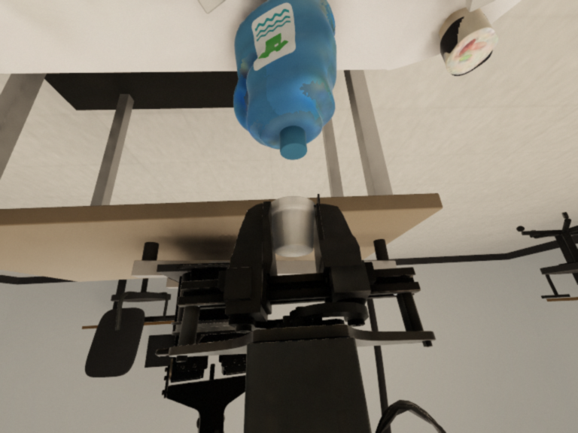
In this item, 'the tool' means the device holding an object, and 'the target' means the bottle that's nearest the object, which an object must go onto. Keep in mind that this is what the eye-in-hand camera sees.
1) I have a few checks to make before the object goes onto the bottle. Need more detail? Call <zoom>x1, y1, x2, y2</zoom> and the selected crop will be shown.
<zoom>190, 120, 390, 320</zoom>
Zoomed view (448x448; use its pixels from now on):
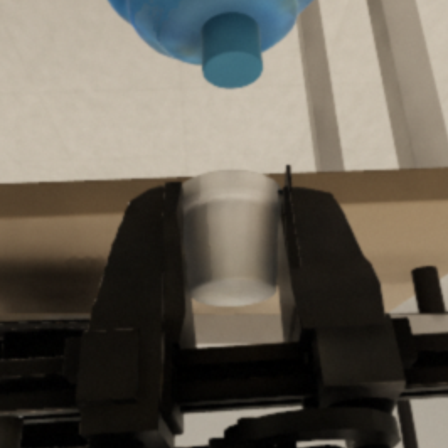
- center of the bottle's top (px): (232,72)
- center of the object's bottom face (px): (228,195)
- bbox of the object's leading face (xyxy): [175, 168, 282, 218]
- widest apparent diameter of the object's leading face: 107 px
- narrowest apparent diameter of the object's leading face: 51 px
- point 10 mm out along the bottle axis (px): (235,105)
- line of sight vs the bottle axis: 54 deg
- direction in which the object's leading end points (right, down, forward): [-0.04, -0.90, 0.44]
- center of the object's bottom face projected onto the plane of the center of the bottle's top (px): (220,76)
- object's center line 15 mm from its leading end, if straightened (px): (232,257)
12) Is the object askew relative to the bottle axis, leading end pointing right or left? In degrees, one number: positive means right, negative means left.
1
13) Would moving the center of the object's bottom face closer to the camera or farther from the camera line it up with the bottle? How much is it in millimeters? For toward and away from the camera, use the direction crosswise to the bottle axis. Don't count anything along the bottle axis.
2 mm closer
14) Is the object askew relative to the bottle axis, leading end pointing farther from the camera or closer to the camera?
farther
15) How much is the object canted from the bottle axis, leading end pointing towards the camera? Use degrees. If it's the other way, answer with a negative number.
-5
